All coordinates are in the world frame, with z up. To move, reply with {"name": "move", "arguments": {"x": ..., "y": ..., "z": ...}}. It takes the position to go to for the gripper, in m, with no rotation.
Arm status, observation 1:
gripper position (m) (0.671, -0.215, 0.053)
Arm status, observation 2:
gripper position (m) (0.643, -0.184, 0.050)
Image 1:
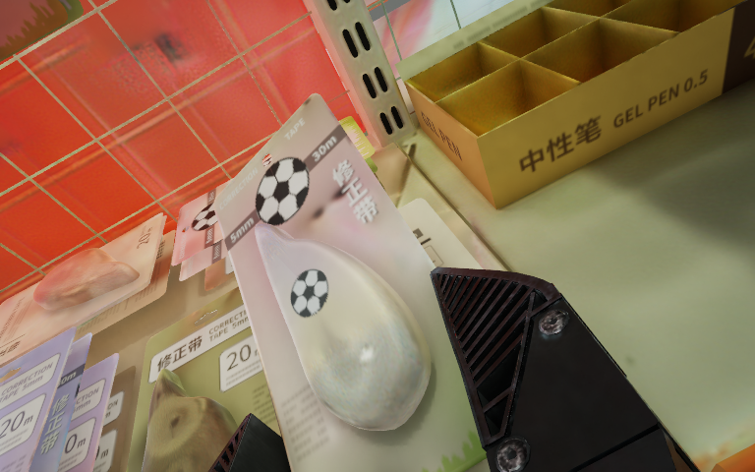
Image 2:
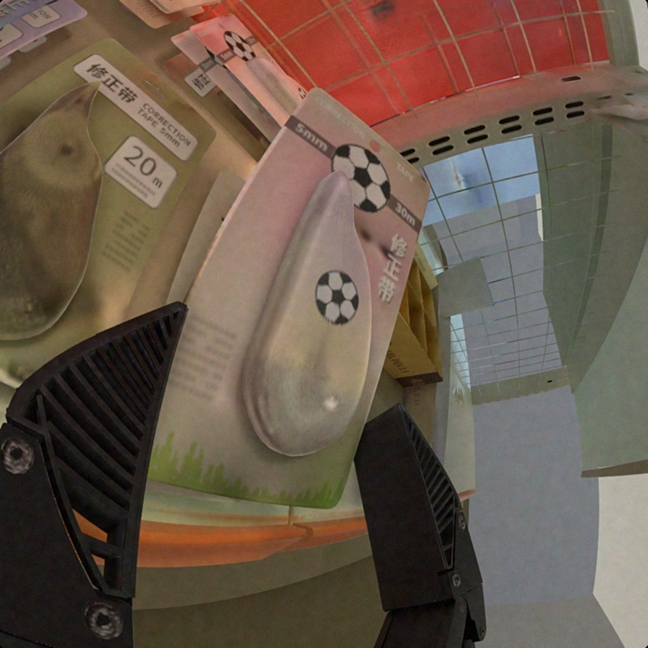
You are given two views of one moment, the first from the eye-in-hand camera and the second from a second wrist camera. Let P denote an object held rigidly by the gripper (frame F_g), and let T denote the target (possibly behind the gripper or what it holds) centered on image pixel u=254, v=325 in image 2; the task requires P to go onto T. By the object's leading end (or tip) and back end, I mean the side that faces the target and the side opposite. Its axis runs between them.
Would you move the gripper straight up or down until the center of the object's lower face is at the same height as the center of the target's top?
{"name": "move", "arguments": {"x": 0.643, "y": -0.184, "z": 0.000}}
